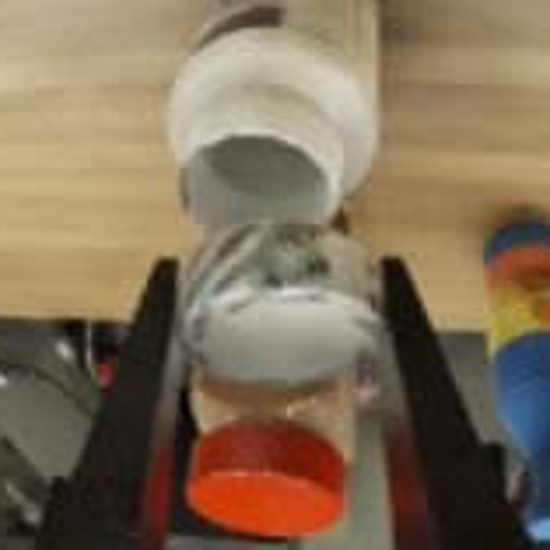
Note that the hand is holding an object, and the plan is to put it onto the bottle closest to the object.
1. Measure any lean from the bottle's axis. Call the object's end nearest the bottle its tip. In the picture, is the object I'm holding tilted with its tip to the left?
Yes
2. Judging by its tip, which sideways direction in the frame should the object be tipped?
Right
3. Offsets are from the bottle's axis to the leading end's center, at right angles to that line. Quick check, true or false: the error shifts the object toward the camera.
False
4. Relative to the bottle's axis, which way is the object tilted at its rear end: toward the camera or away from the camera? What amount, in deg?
10° away
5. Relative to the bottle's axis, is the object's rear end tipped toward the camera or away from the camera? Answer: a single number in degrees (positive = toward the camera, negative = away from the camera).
-10
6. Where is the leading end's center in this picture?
(278, 273)
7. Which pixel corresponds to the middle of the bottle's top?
(257, 194)
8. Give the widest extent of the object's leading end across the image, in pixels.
192
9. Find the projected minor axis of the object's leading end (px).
106
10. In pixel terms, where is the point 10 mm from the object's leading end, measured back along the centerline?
(279, 317)
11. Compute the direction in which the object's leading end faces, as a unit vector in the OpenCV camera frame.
[-0.05, -0.87, 0.50]
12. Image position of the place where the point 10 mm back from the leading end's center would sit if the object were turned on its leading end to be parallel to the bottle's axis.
(272, 311)
